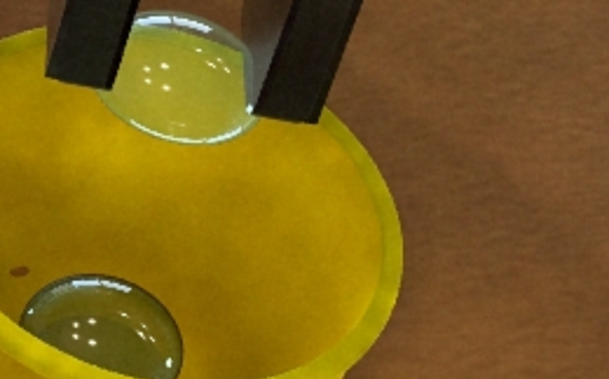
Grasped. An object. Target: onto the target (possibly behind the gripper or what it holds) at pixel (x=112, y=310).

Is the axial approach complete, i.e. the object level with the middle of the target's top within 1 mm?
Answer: No
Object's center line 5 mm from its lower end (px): (183, 62)
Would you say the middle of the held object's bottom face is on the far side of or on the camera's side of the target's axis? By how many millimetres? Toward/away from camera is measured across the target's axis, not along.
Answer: Far side, 1.4 mm
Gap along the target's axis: 35.3 mm
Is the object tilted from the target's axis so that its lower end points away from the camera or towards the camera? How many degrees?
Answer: Towards, 5.2°
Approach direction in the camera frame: [-0.23, 0.63, 0.74]
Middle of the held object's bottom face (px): (172, 96)
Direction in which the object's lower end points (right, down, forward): [-0.25, 0.70, 0.67]
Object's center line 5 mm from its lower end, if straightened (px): (182, 65)
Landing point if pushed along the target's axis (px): (102, 298)
